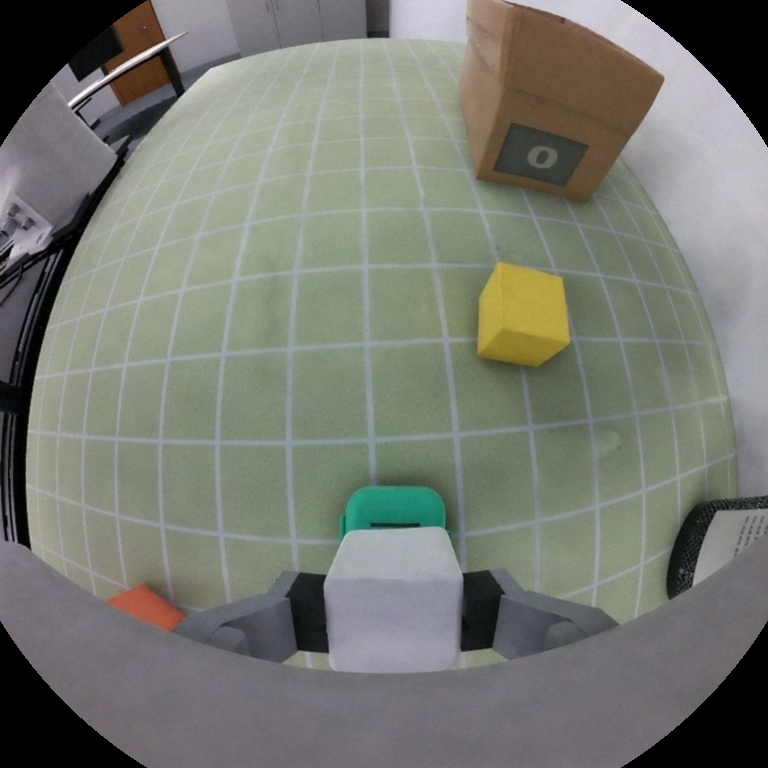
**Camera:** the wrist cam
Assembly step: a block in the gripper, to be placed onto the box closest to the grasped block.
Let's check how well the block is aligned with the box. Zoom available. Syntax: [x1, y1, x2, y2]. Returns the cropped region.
[310, 430, 520, 640]
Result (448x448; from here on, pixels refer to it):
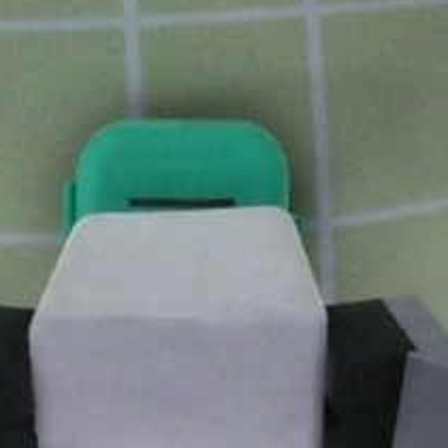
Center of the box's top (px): [181, 267]
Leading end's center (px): [183, 305]
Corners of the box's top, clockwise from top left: [85, 145], [279, 145], [272, 373], [84, 373]
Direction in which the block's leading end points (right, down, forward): [0.01, 0.17, 0.99]
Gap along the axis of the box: 20.9 mm
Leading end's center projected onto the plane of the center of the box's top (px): [179, 268]
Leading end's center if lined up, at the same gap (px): [185, 304]

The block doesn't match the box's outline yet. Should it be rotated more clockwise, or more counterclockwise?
It should be rotated more clockwise.

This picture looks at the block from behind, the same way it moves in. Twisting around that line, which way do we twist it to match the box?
Clockwise.

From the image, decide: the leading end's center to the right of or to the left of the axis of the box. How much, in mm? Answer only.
0.4 mm left

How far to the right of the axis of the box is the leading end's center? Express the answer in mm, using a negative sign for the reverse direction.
-0.4

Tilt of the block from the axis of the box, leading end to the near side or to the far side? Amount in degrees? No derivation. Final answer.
5° to the near side

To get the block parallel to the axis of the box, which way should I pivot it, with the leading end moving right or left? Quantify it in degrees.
1° left
